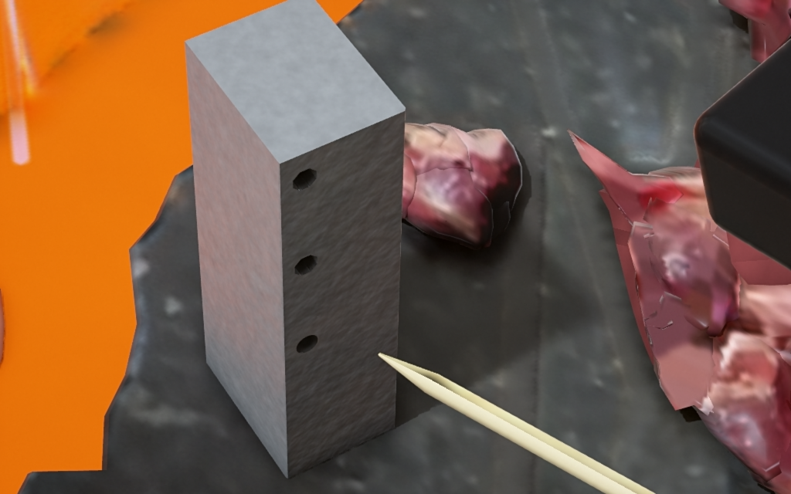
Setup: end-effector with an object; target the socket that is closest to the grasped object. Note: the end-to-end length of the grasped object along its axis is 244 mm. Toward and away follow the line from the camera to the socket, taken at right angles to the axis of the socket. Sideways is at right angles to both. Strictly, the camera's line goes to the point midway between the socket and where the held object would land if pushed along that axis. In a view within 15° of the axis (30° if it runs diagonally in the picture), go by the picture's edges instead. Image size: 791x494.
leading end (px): (379, 354)
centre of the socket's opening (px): (306, 265)
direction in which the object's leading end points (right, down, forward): [-0.71, -0.36, 0.60]
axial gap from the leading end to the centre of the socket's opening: 29 mm
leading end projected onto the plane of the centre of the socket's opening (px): (313, 267)

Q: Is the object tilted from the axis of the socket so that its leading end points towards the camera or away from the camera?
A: away

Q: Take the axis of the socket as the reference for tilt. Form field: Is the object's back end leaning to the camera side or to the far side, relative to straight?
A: The back end leans 7° to the camera side.

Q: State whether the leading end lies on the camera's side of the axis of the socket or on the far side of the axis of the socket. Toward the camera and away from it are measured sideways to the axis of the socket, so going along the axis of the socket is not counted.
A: far side

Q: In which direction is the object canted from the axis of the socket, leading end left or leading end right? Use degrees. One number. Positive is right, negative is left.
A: -19

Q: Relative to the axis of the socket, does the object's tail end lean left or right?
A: right
